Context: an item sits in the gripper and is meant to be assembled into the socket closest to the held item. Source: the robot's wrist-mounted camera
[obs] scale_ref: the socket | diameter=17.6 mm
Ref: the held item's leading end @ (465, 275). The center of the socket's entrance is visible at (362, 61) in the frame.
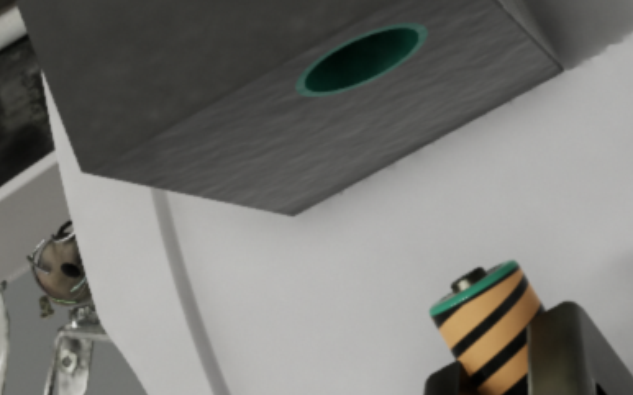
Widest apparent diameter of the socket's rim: 124 px
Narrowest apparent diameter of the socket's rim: 40 px
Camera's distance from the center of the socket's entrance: 18.2 cm
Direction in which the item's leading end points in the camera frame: [-0.51, -0.86, 0.08]
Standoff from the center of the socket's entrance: 33 mm
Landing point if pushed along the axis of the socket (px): (369, 69)
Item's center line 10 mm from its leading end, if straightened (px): (496, 341)
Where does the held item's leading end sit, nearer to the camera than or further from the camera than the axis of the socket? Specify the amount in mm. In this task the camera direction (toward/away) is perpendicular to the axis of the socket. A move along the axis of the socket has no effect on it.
Further, 5 mm
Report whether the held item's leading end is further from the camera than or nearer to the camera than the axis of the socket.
Further
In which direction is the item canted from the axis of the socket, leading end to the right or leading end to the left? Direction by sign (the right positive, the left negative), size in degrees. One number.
-5.6
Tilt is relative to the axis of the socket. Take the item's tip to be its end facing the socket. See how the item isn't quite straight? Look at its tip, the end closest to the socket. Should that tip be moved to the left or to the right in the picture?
Right
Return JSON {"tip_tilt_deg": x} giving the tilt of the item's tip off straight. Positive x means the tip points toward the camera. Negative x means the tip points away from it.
{"tip_tilt_deg": 11.7}
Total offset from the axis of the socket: 5 mm
